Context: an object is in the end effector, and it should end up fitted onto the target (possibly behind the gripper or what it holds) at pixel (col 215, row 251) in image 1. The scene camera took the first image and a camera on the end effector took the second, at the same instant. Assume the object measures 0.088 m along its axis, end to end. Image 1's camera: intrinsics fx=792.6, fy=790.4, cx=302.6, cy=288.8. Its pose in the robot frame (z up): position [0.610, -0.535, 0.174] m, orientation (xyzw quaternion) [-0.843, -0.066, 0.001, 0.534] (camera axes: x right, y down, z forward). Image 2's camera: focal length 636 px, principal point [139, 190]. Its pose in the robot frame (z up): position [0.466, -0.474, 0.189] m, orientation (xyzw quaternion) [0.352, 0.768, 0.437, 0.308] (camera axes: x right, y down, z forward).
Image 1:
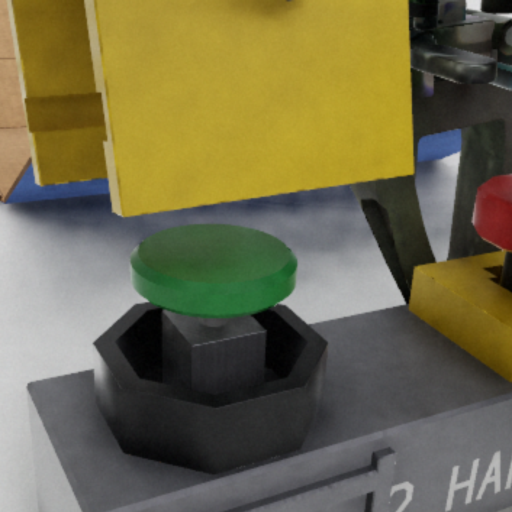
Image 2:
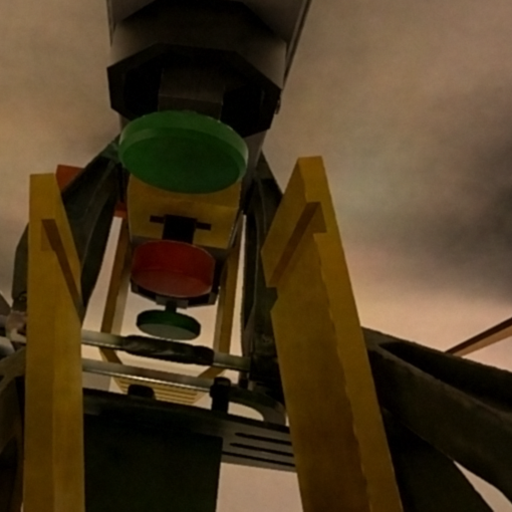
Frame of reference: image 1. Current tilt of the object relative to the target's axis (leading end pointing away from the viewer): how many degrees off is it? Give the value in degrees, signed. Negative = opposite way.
-11

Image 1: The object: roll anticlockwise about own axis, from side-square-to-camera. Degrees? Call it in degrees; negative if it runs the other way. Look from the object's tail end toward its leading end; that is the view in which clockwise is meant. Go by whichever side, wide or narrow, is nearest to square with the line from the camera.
+22

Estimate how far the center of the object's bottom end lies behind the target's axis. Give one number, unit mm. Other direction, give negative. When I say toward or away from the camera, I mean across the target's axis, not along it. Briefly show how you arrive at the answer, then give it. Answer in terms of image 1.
Image 1: leading end at [207, 179], target at [215, 251]
Image 2: leading end at [172, 217], target at [180, 167]
Let g be the gap along the axis, d the offset away from image 1's camera, and s the offset to the right in image 1
s ≈ -1.7 mm
In image 1 it looks 13.0 mm out along the axis: 0.92 g + 0.39 d = 13.0
In image 2 it looks 0.1 mm across the axis (right is positive): 0.93 d - 0.37 s = 0.1
Solving: g = 14.4 mm, d = -0.6 mm
Answer: -0.6

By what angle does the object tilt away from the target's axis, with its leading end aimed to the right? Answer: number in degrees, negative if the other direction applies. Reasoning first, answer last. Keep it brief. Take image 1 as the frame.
Leading end at [207, 179]
20 mm back along its center line: [196, 67]
If it were straight, that would be at [209, 68]
The difference has a component of 13.8 px to the left
At about 5.78 px/mm, that's 13.8 / 5.78 = 2.4 mm
Its tail end leans asin(2.4 / 20) = 7° that way, so its leading end points to the right
Answer: +7

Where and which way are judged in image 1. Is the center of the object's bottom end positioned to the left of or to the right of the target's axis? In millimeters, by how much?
Left, 1.7 mm

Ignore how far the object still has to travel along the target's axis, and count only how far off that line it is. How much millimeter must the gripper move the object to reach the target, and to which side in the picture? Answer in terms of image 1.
1.7 mm to the right
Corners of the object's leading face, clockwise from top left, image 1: [35, 184], [258, 157], [415, 174], [122, 217]
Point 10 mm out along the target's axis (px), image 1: [216, 201]
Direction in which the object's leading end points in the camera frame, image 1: [0.07, 0.96, 0.26]
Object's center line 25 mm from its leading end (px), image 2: [182, 321]
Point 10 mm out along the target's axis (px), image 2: [174, 203]
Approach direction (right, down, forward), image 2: [0.17, -0.89, 0.43]
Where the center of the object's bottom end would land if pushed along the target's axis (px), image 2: [181, 164]
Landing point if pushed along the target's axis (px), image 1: [206, 251]
